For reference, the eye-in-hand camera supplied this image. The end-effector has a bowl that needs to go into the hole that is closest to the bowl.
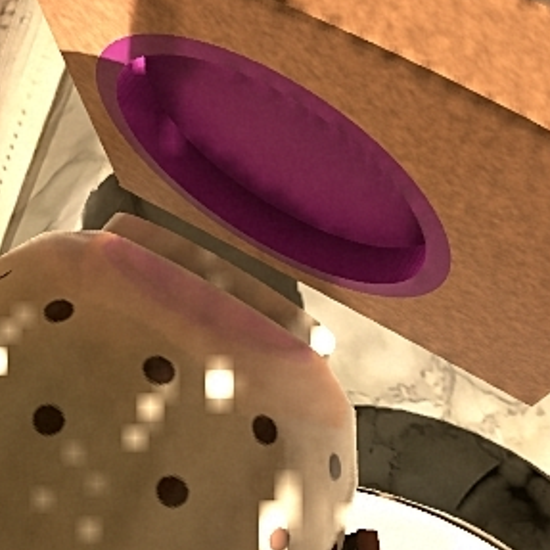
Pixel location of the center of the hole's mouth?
(264, 180)
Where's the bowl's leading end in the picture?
(224, 279)
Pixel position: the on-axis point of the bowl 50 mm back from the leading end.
(108, 485)
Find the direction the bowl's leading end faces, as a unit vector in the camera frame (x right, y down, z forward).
[0.49, -0.87, 0.11]
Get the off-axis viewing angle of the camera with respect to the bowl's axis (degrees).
83 degrees
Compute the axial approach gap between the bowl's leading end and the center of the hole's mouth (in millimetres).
21.2 mm
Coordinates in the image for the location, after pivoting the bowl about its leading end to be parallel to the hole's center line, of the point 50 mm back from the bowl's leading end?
(98, 484)
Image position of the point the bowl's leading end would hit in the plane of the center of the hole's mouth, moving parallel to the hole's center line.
(275, 201)
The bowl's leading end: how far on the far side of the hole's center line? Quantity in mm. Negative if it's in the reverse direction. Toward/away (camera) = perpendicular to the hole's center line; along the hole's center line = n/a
+6.6
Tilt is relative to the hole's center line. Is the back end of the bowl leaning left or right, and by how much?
Right, 2°
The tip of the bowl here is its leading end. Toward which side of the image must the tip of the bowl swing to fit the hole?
Right
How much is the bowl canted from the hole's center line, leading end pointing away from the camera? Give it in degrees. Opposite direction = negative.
-8
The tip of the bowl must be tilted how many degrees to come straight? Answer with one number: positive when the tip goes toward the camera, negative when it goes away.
-8°
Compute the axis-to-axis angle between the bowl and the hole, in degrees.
8 degrees
